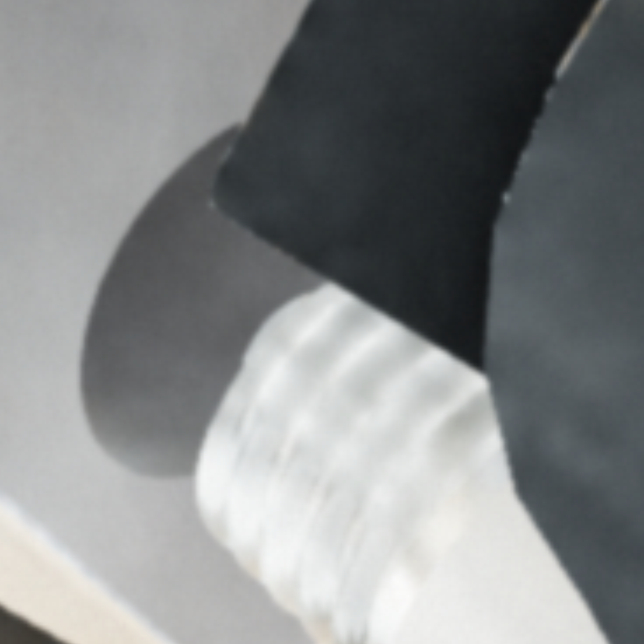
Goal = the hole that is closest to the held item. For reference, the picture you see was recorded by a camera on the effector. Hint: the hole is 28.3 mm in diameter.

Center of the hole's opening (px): (244, 299)
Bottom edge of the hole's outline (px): (127, 470)
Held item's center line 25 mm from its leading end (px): (524, 557)
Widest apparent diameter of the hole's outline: 419 px
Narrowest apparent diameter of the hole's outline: 246 px
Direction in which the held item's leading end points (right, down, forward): [-0.65, -0.63, 0.43]
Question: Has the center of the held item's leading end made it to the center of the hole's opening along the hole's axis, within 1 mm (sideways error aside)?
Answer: Yes
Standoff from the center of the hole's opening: 1.0 mm
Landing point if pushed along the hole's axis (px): (271, 329)
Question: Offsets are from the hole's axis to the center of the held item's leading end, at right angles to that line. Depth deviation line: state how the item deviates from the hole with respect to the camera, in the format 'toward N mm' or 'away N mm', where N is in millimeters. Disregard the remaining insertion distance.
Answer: away 4.6 mm
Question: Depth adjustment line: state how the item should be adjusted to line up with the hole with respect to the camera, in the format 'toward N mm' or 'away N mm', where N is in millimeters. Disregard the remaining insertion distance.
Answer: toward 4.6 mm
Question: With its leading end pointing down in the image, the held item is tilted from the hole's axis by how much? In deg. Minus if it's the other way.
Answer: -6.1
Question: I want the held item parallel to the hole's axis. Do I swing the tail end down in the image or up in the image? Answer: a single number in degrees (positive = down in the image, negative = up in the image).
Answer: -6.1
